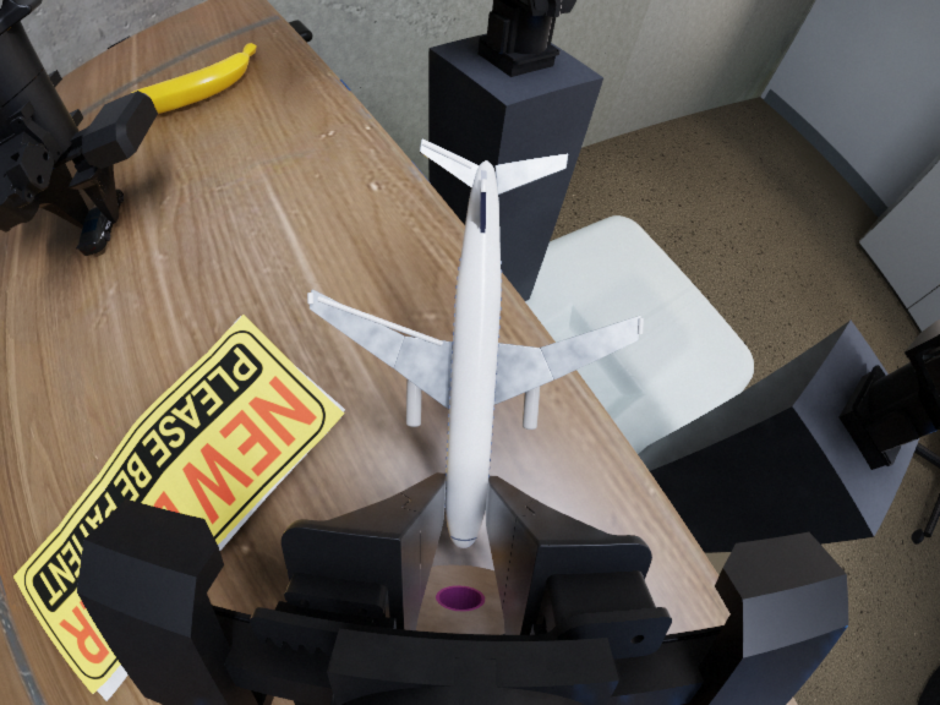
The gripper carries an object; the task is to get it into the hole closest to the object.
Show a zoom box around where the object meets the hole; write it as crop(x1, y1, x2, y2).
crop(290, 390, 580, 680)
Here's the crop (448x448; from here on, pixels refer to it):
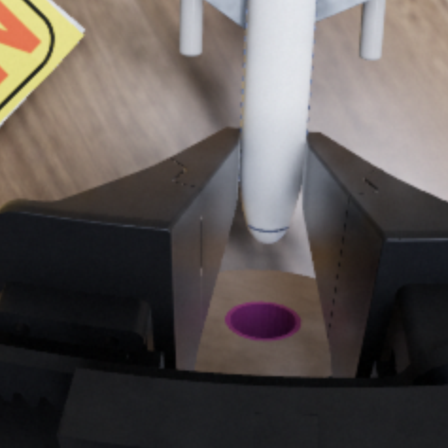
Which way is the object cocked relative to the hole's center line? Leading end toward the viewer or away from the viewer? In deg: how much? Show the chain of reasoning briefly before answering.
If it were straight, the object would be seen about 64° from end-on
It's seen about 60° from end-on
Its rear end leans 64 - 60 = 4° toward the viewer, so its leading end points away from the viewer
Answer: 4° away
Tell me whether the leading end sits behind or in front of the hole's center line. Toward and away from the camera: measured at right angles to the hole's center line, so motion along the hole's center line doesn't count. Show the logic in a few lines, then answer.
Leading end at (266, 242), hole at (263, 320)
Gap along the axis ≈ 25.8 mm
Pushed straight in, it lands at (261, 325)
Its miss has a component of 5.5 px toward the viewer
Scale that way ≈ 1.96 px/mm
Offset = 5.5 / 1.96 = 2.8 mm
Answer: in front
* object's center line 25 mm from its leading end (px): (271, 152)
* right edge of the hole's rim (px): (296, 322)
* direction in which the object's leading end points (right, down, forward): [-0.05, 0.99, 0.09]
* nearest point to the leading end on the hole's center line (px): (268, 237)
